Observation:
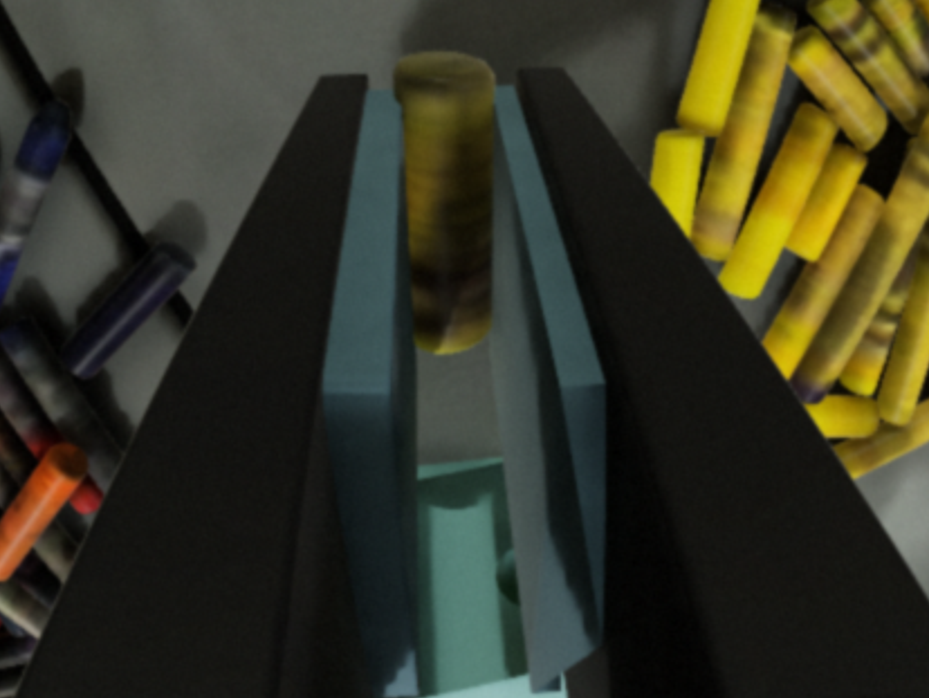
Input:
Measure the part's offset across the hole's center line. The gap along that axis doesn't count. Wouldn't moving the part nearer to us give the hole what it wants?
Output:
Yes
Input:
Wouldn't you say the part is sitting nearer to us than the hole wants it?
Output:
No
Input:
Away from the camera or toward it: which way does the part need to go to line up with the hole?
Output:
toward
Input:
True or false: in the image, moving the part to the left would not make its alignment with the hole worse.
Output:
False
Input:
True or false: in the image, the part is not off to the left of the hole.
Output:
False
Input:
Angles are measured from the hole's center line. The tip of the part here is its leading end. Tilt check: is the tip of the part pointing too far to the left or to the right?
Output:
left
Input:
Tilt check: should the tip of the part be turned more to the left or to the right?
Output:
right
